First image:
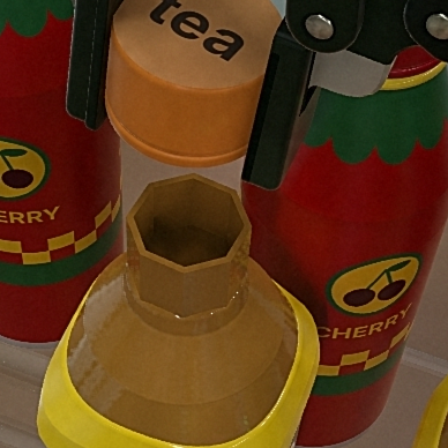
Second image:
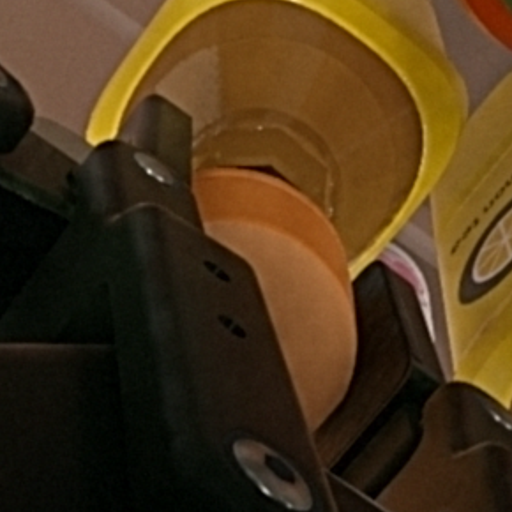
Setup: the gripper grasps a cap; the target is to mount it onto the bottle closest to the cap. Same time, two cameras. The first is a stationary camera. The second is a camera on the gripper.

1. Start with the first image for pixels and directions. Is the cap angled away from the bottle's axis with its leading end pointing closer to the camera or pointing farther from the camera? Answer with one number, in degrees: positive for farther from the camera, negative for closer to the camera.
-1

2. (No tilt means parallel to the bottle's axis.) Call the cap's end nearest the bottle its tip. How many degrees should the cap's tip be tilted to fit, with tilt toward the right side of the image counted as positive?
4°

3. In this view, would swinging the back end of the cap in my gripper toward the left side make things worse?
No

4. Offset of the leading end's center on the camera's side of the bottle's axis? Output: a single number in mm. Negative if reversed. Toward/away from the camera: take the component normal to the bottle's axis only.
-4

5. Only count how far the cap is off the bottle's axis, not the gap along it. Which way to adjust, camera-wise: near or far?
Near.

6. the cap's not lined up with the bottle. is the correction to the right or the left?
to the right

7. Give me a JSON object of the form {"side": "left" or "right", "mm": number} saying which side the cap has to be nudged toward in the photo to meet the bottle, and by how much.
{"side": "right", "mm": 1}

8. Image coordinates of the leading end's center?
(188, 107)

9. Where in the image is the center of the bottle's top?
(188, 221)

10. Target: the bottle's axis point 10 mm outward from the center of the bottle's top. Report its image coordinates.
(190, 191)

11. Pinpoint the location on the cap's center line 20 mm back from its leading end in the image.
(199, 28)

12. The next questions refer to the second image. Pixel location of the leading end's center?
(226, 282)

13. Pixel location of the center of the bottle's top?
(245, 234)

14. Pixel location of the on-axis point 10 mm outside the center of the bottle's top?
(239, 256)

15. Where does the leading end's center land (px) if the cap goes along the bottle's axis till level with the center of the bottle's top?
(245, 210)

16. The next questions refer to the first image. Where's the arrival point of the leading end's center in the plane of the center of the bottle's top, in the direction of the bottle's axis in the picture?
(184, 207)

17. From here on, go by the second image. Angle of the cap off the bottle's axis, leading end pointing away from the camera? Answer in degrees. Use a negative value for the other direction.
1
